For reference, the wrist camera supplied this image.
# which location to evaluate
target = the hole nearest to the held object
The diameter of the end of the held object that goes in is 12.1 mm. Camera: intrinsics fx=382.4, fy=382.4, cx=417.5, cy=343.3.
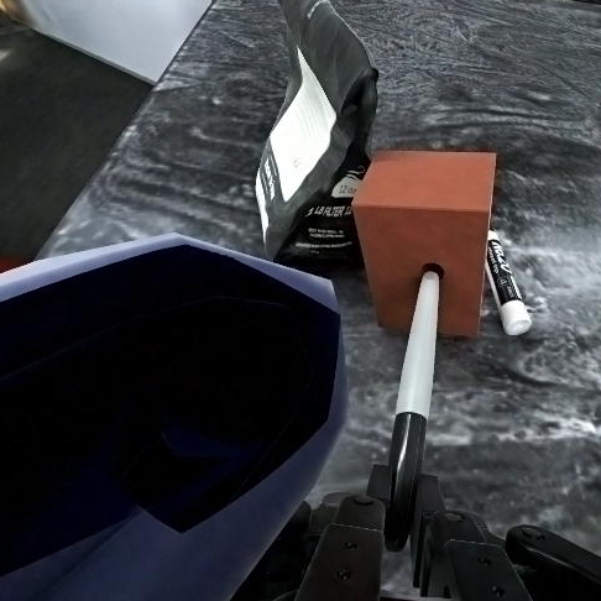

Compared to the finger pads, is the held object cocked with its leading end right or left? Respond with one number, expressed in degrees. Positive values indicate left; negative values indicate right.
-1.0
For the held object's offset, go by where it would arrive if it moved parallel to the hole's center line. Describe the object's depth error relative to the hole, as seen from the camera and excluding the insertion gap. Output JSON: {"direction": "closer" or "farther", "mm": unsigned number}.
{"direction": "farther", "mm": 1.8}
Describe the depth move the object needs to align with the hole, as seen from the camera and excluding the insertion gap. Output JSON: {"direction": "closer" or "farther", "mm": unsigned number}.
{"direction": "closer", "mm": 1.8}
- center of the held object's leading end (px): (431, 274)
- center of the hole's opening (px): (432, 272)
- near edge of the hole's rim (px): (434, 263)
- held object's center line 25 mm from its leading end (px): (426, 308)
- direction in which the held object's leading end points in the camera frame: [0.12, -0.79, 0.60]
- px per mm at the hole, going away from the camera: 1.4
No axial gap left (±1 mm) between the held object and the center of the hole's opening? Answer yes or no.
yes
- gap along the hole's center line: 0.2 mm
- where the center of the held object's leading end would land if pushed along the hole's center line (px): (431, 274)
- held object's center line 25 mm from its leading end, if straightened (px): (423, 307)
